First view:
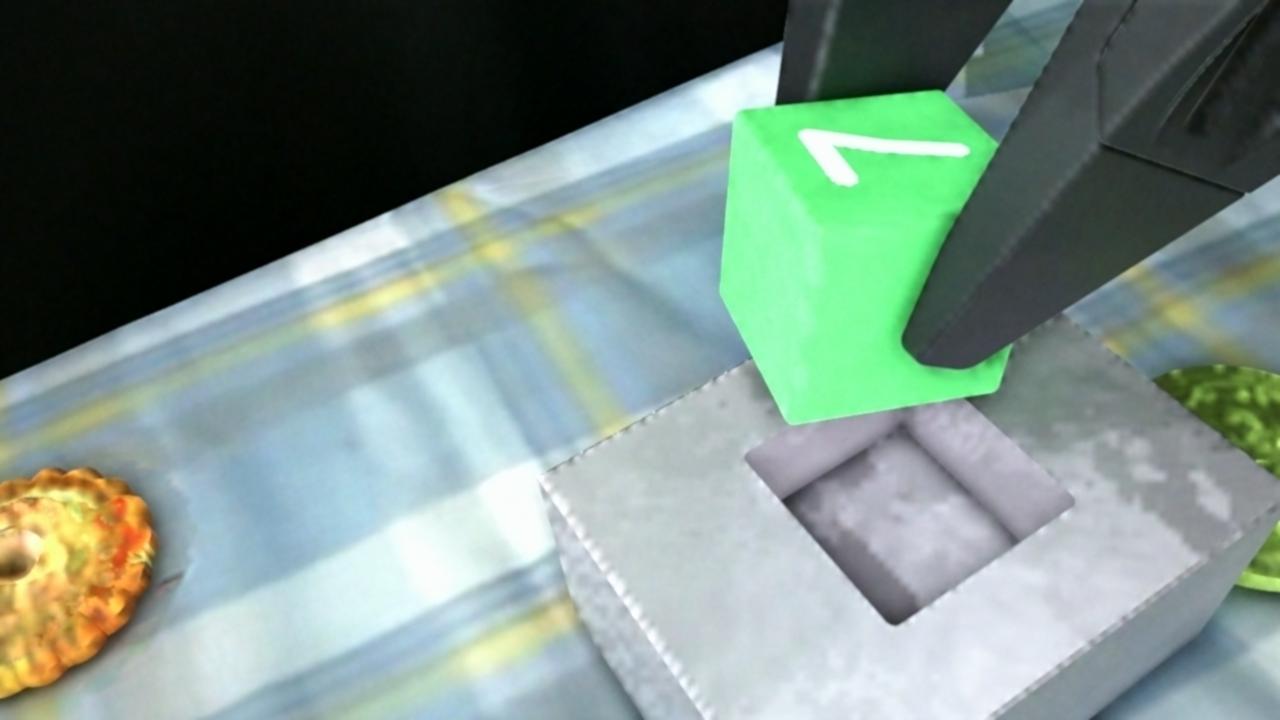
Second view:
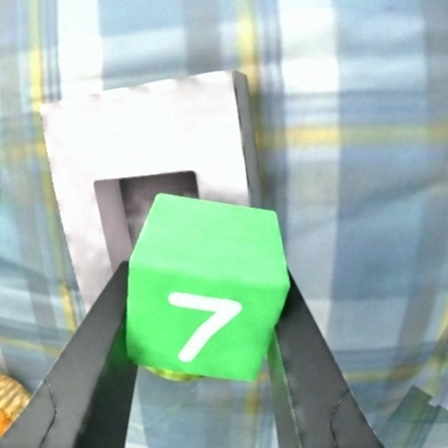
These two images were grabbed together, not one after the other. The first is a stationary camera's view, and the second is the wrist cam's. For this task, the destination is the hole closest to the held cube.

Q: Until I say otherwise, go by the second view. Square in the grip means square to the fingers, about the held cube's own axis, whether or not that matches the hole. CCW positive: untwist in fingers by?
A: +10°

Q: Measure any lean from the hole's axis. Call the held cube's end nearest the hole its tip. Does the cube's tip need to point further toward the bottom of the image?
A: Yes

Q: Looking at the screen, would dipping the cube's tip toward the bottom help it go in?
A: Yes

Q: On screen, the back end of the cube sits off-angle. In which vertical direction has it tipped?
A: Down

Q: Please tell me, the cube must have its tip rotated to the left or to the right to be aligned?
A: To the right.

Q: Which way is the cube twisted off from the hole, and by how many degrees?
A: Clockwise, 18°

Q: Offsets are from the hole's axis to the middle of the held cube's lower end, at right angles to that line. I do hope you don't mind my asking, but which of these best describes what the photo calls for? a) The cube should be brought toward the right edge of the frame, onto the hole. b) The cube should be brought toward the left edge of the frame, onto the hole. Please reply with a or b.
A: b

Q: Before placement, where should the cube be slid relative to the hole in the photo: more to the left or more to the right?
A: It should be slid more to the left.

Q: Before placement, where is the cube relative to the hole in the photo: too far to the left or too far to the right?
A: It's too far to the right.

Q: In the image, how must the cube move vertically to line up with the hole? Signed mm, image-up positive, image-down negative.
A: +2.2 mm
